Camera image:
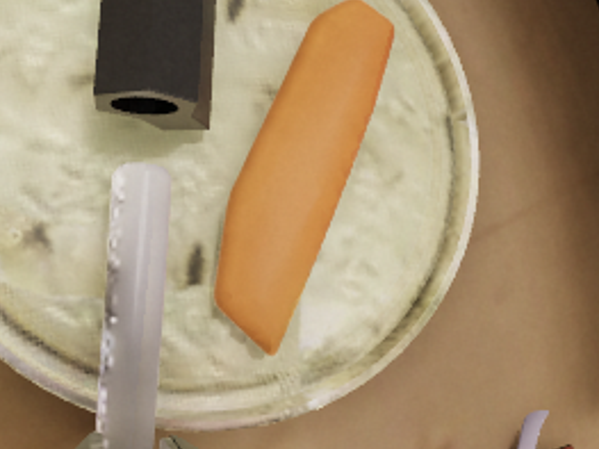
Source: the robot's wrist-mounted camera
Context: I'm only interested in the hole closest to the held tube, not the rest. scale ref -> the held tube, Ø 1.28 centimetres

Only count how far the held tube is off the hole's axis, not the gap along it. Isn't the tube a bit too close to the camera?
No
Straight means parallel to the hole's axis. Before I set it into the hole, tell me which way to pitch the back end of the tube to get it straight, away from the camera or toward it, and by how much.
Away from the camera by 4°
